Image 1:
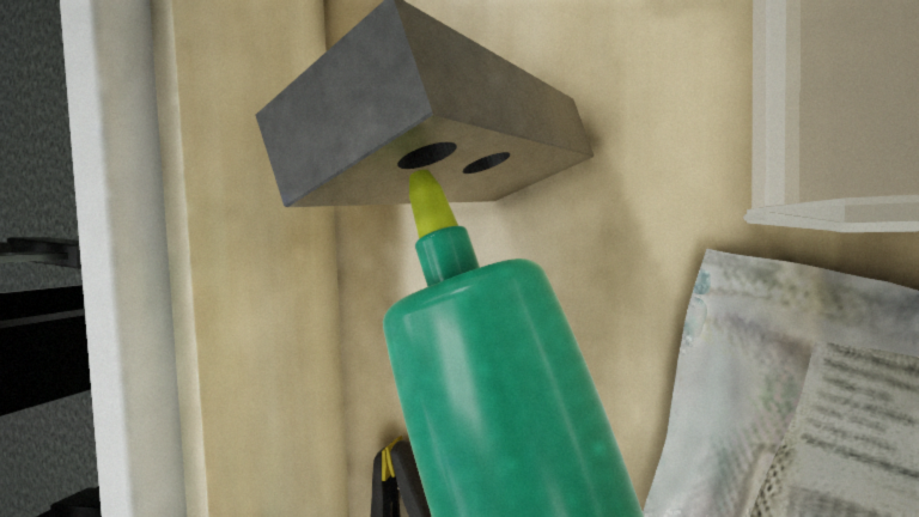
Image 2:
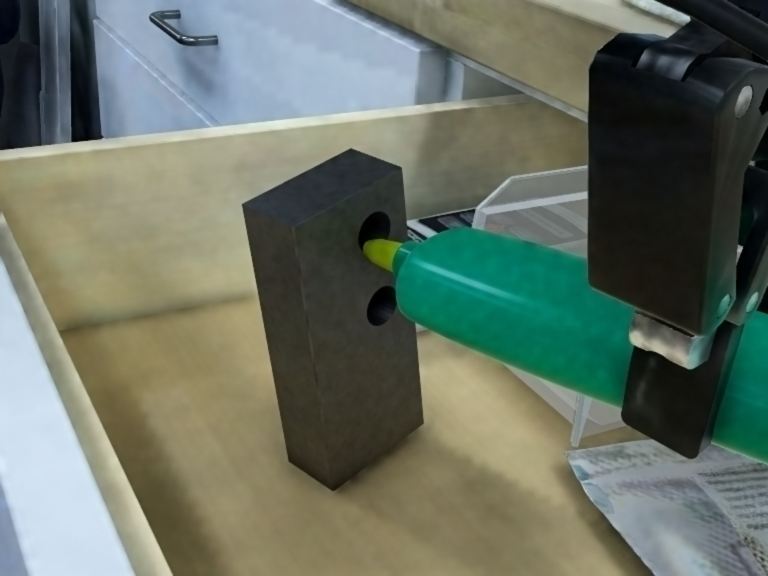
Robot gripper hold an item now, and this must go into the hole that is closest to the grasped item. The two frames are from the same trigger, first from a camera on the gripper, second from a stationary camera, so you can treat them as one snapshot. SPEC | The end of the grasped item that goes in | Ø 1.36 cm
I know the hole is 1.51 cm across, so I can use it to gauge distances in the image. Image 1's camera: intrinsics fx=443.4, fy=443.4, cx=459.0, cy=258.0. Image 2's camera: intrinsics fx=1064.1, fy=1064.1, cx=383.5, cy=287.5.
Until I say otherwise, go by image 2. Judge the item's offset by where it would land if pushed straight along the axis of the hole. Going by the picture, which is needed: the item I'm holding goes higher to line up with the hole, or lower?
higher
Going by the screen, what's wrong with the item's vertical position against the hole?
It's low
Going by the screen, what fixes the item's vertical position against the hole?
Bring it higher
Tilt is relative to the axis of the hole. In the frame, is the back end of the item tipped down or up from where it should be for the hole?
up
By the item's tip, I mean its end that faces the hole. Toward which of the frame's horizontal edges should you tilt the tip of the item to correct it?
Toward the top edge
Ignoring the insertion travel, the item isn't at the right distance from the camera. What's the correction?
Move it farther from the camera.
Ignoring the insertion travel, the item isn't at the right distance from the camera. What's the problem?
It's too close to the camera.
